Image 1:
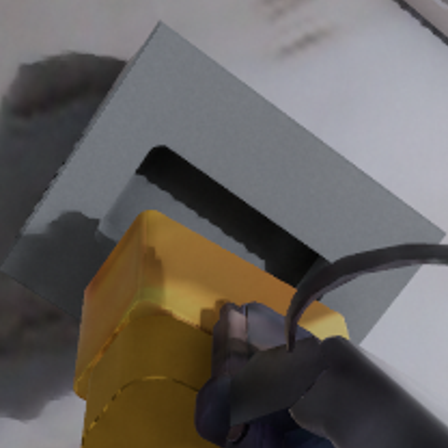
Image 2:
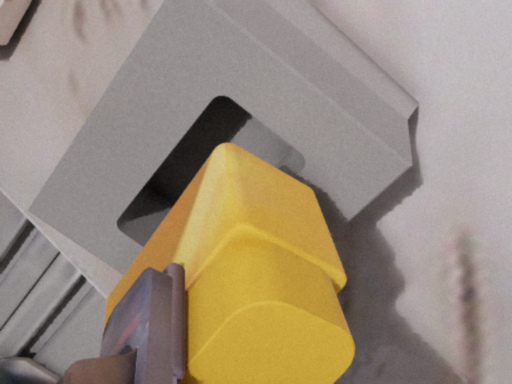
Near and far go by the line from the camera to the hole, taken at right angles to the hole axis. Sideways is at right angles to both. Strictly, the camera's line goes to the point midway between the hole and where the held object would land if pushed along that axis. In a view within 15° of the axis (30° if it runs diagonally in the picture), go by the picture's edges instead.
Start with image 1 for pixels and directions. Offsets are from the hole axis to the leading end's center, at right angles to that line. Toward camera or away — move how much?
7.5 mm toward the camera.
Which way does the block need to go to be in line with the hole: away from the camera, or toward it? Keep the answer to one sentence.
It needs to go toward the camera.
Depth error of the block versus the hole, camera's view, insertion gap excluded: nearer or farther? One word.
farther
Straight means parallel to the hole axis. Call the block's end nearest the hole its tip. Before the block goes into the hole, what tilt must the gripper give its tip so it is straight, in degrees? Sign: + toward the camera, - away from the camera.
-18°
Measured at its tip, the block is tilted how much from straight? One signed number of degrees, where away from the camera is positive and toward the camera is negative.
-18°
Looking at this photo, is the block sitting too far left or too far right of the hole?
It's sitting too far left.
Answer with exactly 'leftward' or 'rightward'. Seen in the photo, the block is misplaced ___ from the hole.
leftward
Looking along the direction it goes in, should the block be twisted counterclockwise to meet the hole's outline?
No.
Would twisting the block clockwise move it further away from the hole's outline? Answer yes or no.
No
